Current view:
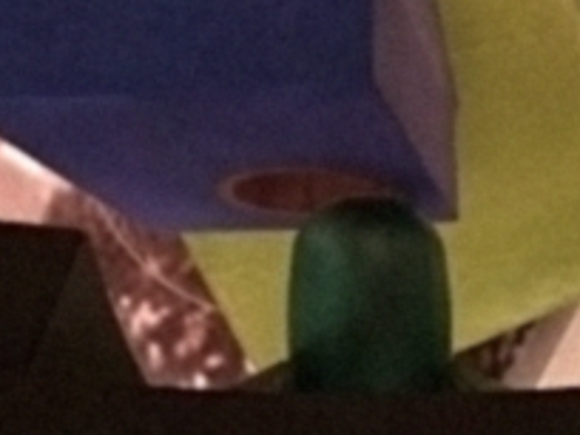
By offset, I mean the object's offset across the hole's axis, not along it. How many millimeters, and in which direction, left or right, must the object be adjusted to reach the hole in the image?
9.5 mm, left
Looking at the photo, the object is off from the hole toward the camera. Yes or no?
Yes
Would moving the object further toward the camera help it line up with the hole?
No
